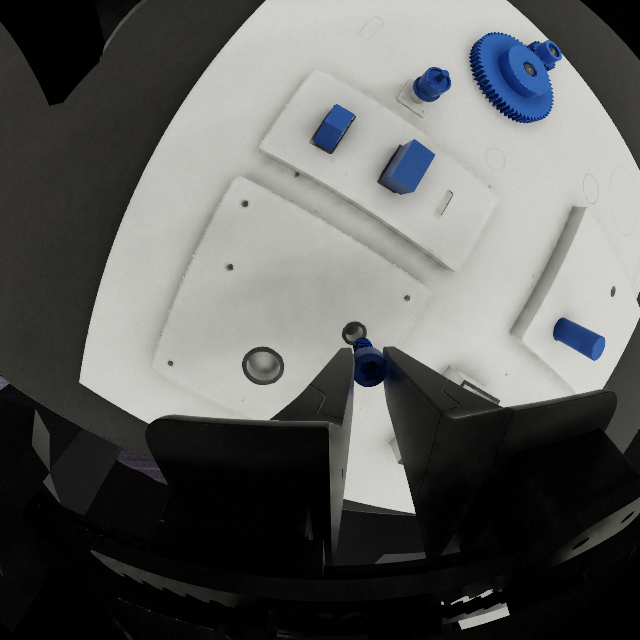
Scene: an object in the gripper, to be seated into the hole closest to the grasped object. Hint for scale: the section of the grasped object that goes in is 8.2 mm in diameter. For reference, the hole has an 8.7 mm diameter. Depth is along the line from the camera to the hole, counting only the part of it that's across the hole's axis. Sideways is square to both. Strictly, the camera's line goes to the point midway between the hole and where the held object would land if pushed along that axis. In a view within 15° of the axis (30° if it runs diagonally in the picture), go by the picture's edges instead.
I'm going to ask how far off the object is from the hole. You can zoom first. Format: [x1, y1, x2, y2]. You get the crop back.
[310, 290, 410, 390]
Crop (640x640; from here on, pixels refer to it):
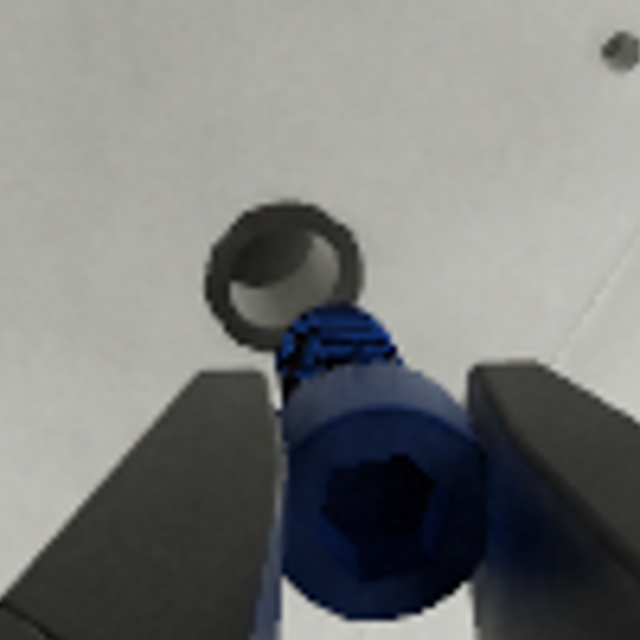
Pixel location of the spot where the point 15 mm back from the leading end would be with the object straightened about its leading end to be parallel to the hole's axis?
[388, 453]
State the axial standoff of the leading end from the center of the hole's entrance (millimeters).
21.1
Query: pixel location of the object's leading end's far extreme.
[361, 408]
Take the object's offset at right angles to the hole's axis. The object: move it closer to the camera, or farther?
Farther
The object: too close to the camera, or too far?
Too close
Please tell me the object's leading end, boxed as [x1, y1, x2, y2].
[274, 300, 393, 414]
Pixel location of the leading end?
[334, 358]
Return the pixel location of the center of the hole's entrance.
[284, 280]
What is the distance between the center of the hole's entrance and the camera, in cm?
15.2 cm
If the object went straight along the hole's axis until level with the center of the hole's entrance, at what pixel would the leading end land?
[273, 252]
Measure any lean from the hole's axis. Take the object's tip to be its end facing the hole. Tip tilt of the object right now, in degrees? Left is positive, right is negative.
-4°
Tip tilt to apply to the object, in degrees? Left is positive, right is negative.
+4°
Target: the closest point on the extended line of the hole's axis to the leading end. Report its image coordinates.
[346, 388]
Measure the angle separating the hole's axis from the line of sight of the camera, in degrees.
24
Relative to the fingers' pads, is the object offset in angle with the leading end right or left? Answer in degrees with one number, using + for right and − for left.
0
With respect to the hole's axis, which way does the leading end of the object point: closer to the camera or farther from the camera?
Farther
